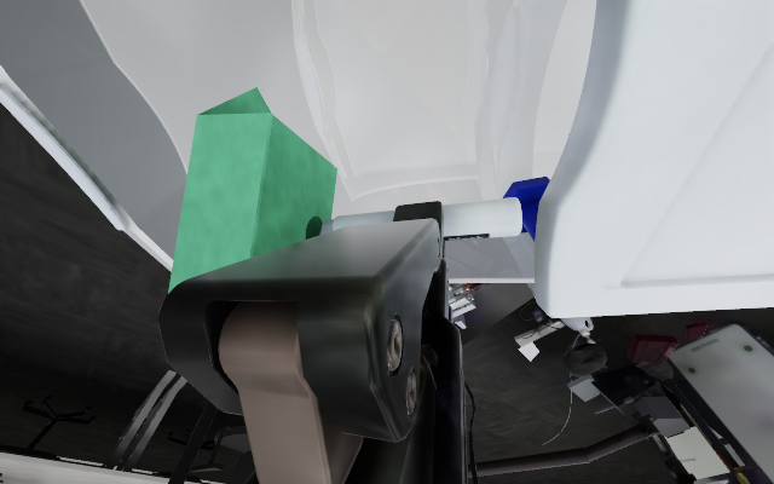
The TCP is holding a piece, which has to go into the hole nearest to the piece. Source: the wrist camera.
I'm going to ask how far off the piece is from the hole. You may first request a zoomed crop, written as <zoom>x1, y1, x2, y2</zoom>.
<zoom>250, 180, 380, 310</zoom>
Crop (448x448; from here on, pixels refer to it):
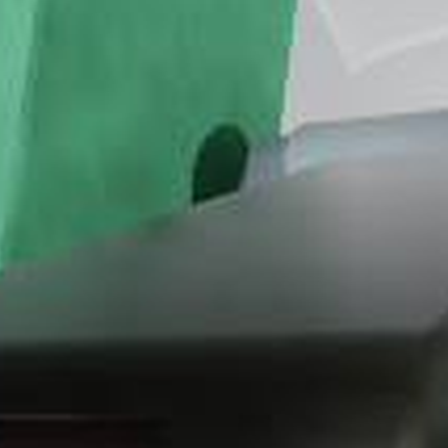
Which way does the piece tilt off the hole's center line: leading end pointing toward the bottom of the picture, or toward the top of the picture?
down
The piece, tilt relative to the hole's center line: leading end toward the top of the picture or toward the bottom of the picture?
down
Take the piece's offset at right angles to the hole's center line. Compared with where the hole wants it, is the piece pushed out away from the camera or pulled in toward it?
Pulled in
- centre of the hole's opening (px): (225, 185)
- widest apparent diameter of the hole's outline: 124 px
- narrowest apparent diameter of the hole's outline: 63 px
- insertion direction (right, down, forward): [-0.96, -0.09, 0.25]
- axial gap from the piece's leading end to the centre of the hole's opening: 4 mm
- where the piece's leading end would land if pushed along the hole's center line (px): (217, 182)
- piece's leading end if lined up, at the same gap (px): (248, 188)
